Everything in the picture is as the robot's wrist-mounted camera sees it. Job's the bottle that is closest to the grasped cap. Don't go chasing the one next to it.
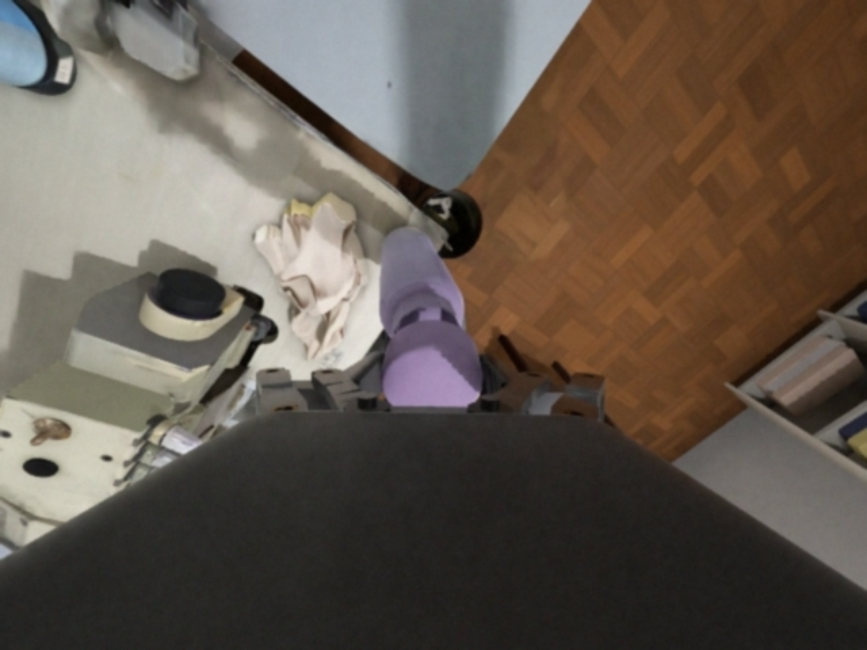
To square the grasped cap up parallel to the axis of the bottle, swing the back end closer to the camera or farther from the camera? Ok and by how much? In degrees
2° closer
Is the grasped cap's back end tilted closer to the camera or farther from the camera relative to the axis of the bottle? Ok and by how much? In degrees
2° farther
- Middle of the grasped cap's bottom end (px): (431, 357)
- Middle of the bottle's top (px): (429, 337)
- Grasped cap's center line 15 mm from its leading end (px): (431, 374)
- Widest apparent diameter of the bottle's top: 71 px
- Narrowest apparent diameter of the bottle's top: 60 px
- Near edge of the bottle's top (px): (421, 306)
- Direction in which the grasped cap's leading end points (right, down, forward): [0.00, -0.53, 0.85]
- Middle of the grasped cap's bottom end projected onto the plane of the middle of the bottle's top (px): (426, 334)
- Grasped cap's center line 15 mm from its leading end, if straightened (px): (435, 372)
